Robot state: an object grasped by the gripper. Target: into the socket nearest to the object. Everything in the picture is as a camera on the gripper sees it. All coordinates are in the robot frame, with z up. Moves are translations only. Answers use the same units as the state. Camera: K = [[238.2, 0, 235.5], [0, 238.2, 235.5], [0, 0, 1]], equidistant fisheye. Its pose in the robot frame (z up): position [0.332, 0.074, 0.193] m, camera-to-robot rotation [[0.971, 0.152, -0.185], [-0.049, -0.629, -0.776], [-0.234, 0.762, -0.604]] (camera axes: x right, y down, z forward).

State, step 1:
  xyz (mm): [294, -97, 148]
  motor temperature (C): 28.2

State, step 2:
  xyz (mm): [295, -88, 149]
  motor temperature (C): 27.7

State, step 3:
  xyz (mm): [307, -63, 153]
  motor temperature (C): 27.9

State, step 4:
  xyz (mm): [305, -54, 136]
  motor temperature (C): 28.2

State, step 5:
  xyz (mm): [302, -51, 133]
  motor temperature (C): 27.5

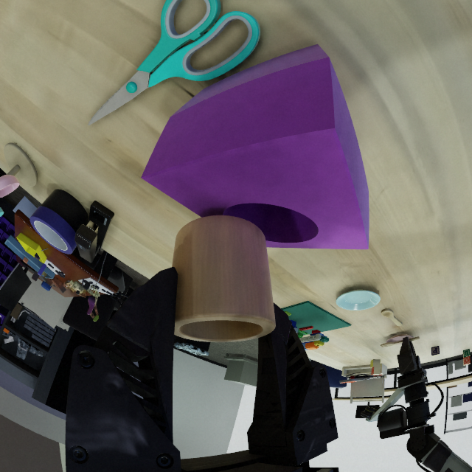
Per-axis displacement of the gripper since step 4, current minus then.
[-3, 3, -3]
